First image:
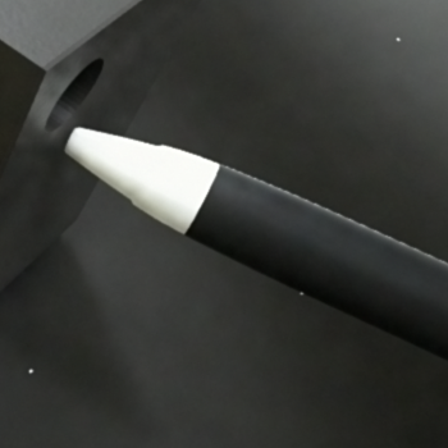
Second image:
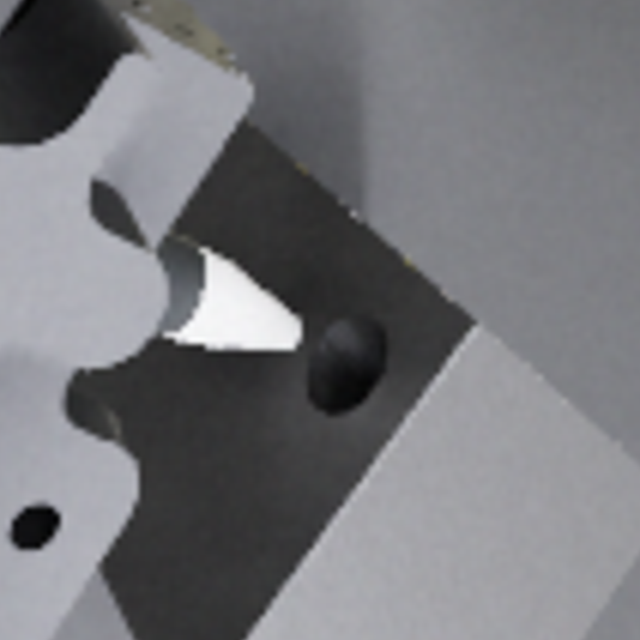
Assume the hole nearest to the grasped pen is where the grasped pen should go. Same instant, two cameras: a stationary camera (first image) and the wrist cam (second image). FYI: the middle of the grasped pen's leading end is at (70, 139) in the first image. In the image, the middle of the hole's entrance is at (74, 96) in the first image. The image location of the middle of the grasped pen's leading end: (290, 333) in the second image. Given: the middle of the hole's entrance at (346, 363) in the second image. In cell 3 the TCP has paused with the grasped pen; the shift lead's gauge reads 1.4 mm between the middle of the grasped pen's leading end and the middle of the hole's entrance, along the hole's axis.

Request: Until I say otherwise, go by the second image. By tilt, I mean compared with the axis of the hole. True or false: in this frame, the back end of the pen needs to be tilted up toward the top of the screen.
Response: True

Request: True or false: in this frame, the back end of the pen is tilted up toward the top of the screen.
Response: False

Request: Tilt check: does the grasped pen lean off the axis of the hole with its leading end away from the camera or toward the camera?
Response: Away

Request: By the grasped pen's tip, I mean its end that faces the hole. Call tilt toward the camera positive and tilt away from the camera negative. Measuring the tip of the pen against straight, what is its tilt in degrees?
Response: -2.8°

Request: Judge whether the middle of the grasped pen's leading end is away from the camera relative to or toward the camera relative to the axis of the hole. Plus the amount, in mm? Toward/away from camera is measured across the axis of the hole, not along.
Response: Away, 9.4 mm

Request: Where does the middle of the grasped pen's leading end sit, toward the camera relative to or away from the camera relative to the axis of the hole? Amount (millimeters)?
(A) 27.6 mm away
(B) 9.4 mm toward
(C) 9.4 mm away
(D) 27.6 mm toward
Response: C

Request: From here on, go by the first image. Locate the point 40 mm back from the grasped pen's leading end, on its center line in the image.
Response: (379, 281)

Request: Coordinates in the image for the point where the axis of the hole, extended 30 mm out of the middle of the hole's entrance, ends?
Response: (289, 244)

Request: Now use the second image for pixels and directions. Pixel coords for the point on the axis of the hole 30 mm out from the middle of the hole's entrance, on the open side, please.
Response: (177, 223)

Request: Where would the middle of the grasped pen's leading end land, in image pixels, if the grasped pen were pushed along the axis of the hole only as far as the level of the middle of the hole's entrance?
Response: (298, 339)

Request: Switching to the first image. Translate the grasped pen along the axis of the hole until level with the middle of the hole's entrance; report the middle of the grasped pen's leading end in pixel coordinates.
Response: (62, 133)
